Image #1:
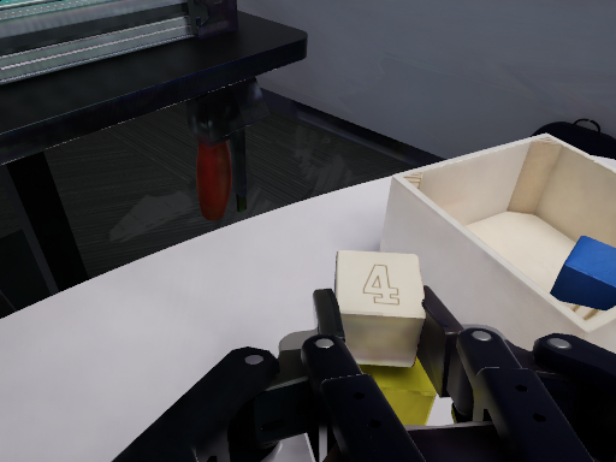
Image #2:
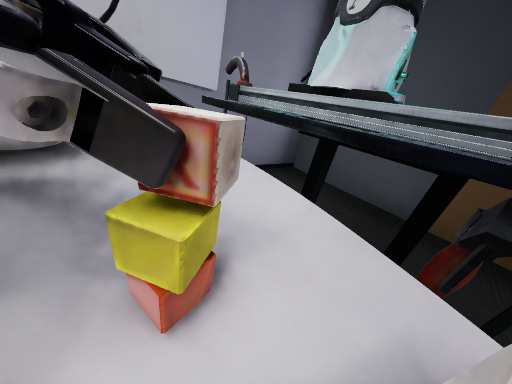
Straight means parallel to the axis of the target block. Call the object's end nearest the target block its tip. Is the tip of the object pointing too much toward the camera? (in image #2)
Yes
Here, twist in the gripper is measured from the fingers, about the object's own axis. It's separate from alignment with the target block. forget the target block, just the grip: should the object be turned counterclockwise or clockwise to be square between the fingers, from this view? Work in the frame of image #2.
counterclockwise
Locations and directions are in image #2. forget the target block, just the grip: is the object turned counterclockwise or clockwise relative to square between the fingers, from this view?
clockwise
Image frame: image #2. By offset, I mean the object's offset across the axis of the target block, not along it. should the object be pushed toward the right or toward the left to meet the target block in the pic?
toward the left
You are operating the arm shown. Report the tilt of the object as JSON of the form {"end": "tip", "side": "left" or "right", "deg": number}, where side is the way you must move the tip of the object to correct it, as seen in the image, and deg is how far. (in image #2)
{"end": "tip", "side": "left", "deg": 2}
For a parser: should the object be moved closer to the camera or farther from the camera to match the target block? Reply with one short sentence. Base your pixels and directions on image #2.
It should be moved closer to the camera.
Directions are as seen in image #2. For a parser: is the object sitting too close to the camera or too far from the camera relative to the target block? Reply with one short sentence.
It is too far from the camera.
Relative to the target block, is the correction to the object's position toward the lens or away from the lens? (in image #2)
Toward the lens
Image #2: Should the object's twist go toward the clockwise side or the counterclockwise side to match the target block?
clockwise
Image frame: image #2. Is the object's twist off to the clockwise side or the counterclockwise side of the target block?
counterclockwise
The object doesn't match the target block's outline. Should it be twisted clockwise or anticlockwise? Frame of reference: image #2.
clockwise
